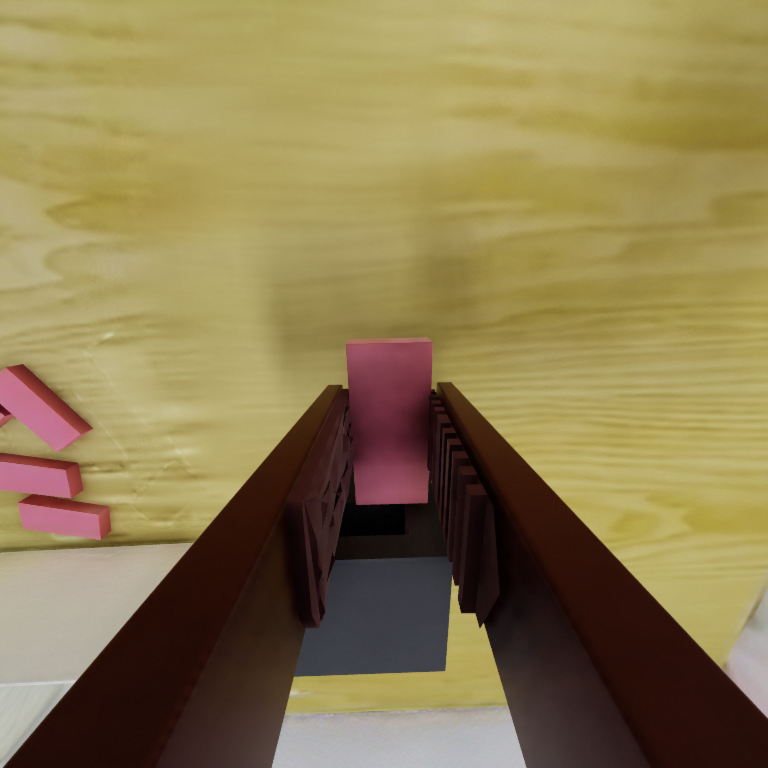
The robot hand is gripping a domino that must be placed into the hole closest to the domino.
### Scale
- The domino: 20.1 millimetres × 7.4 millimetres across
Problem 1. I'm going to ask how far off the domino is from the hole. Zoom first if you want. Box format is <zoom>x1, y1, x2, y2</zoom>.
<zoom>210, 310, 530, 630</zoom>
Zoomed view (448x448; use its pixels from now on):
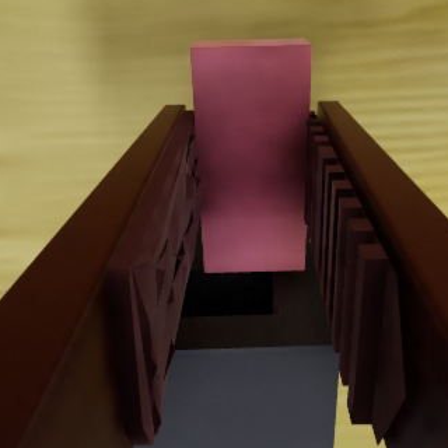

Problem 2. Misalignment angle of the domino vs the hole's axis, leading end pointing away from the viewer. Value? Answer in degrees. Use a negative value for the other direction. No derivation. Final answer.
0.1

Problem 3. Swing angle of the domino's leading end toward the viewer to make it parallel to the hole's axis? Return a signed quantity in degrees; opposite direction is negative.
0.1

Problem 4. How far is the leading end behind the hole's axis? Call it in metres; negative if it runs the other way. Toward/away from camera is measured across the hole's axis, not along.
0.0058

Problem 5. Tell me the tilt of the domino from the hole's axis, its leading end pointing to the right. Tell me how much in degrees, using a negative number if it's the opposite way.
0.0

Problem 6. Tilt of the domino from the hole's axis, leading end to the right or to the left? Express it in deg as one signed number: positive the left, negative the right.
0.0

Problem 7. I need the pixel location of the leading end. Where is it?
(254, 259)

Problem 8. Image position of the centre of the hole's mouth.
(212, 291)

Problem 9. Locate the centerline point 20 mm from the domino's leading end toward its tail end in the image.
(252, 173)

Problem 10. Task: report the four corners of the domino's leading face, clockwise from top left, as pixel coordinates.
(207, 249), (299, 246), (305, 271), (204, 273)

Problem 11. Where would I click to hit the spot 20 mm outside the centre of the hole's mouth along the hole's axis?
(207, 201)

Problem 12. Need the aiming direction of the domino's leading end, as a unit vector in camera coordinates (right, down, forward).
[0.02, 0.95, 0.31]

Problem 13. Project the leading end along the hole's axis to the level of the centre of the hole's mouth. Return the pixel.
(254, 267)

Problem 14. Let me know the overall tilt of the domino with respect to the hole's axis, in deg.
0.1
